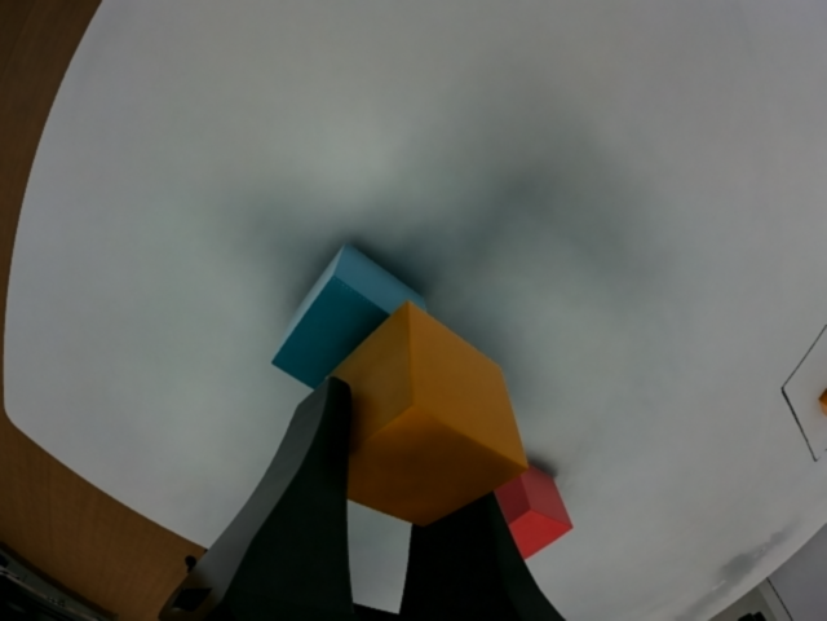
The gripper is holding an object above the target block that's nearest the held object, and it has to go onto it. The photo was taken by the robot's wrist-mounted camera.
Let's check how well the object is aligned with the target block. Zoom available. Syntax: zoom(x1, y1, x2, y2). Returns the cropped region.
zoom(310, 140, 780, 610)
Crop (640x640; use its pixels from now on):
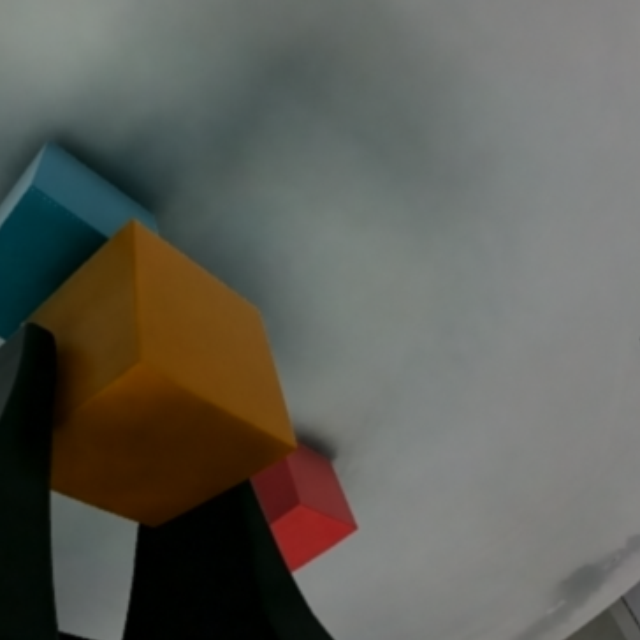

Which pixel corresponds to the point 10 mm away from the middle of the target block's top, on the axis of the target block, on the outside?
x=50, y=317

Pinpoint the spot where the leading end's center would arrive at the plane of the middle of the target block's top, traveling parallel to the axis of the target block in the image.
x=137, y=298

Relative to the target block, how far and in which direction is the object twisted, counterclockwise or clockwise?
It's twisted 3° clockwise.

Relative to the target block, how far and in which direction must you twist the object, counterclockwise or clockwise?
Twist it 3° counterclockwise.

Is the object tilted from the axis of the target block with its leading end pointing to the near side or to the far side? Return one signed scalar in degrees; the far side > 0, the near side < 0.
-9

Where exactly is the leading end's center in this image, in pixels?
x=139, y=317

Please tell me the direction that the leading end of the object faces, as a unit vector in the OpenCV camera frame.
[-0.04, -0.56, 0.83]

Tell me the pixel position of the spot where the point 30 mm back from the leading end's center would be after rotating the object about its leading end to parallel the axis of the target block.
x=149, y=406

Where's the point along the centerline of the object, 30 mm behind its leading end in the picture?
x=145, y=422

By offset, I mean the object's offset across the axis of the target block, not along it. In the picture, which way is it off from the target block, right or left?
right

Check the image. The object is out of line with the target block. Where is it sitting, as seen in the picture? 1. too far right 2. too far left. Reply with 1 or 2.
1

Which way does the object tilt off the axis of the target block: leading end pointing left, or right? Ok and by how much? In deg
Right, 1 degree

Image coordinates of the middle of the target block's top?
x=53, y=294

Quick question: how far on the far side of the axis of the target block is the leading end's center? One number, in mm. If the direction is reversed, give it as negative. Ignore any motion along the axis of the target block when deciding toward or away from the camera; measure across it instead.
0.7

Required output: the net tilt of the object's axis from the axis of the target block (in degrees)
9 degrees
